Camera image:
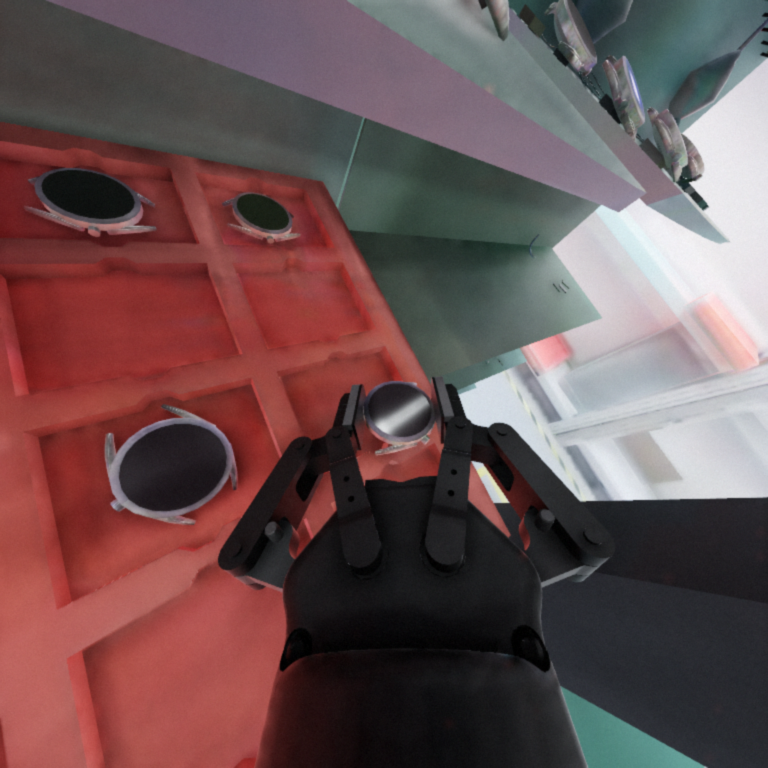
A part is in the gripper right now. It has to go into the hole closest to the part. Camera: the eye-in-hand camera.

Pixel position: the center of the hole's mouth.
(358, 399)
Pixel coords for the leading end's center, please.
(397, 416)
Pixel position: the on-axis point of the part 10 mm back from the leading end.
(399, 408)
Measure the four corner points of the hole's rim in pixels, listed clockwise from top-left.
(273, 365), (383, 341), (427, 428), (322, 483)
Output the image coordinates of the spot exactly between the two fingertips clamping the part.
(397, 395)
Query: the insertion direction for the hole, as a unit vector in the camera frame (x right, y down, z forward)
[-0.44, 0.39, 0.81]
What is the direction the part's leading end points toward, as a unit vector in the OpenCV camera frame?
[-0.10, 0.62, 0.78]
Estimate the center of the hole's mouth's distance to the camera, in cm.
19.0 cm
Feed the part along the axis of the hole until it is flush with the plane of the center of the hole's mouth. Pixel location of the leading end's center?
(383, 425)
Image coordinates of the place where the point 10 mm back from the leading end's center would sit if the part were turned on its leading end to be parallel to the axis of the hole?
(405, 412)
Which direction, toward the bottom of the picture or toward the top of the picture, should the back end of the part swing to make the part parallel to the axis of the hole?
down
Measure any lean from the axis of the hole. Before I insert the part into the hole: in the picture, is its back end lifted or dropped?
Lifted
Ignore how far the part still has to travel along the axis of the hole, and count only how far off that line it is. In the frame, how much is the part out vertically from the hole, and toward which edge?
16.4 mm, toward the bottom edge
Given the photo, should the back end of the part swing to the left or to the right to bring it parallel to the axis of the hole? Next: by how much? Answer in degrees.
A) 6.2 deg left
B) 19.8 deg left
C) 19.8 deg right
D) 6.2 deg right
C
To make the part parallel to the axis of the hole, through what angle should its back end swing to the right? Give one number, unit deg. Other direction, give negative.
19.8
